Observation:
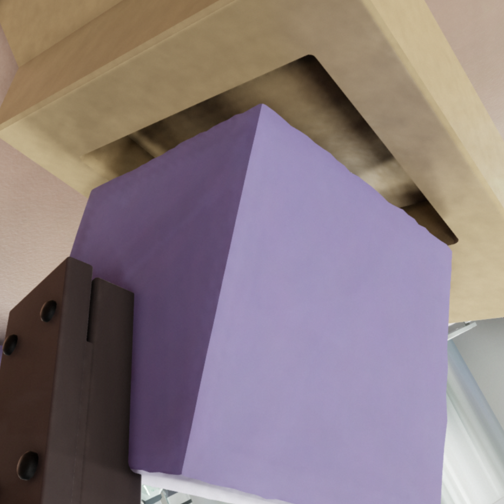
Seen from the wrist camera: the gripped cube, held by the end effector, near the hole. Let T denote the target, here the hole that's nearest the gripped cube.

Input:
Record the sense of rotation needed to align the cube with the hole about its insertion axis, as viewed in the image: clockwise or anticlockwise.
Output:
clockwise
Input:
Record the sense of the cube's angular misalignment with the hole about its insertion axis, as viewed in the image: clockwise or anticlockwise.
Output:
anticlockwise
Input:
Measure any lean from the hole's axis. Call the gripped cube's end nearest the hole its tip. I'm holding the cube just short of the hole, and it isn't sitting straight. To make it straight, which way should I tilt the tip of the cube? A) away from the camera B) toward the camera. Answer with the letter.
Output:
A
